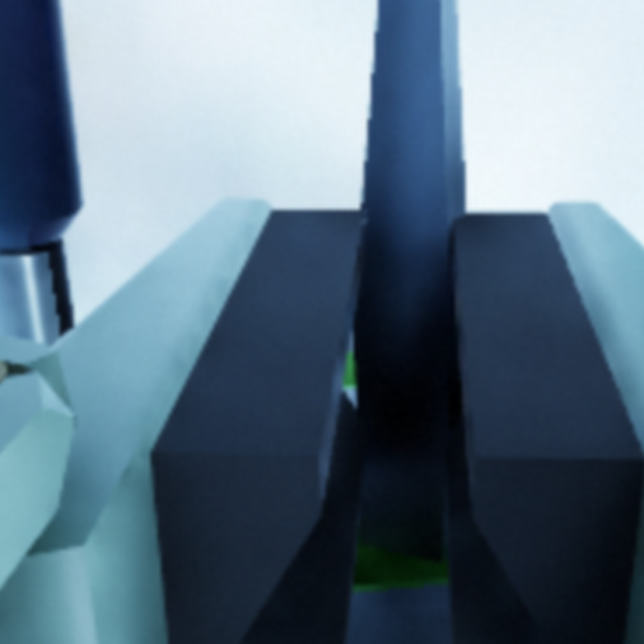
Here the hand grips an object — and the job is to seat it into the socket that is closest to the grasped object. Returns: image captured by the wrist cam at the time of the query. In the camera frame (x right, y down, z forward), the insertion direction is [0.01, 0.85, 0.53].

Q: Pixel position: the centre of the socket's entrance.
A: [416, 550]

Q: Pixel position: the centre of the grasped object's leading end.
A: [410, 545]

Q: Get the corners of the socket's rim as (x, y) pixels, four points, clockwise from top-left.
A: [329, 530], [482, 517], [508, 571], [344, 586]

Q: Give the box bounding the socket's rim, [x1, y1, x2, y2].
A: [329, 517, 508, 586]

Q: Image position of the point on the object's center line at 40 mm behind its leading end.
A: [417, 66]

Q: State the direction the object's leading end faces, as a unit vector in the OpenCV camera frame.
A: [0.00, 0.89, 0.46]

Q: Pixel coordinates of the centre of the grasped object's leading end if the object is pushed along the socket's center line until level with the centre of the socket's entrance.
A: [410, 552]

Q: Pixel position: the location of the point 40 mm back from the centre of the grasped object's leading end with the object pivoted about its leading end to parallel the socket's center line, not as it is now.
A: [414, 71]

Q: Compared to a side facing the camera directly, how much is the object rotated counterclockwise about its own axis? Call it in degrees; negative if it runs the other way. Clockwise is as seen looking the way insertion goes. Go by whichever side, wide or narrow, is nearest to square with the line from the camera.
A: -26.5

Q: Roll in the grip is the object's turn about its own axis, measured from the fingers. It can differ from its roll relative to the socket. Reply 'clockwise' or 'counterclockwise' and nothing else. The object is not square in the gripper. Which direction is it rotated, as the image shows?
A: clockwise

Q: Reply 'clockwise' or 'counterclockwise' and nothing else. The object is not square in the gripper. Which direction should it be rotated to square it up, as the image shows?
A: counterclockwise

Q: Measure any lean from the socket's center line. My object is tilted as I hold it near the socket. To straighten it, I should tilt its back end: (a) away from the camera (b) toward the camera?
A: b

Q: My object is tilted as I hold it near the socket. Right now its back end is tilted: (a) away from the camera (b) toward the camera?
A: a

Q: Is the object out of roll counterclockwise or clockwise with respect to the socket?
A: Clockwise

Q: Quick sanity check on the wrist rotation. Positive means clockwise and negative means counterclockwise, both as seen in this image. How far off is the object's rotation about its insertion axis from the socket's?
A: 37.4°

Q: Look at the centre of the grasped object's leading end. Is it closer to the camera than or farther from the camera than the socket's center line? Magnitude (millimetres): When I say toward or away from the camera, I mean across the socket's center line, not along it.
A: 0 mm

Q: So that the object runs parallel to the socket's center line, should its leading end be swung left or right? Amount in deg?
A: Right, 0.2 degrees
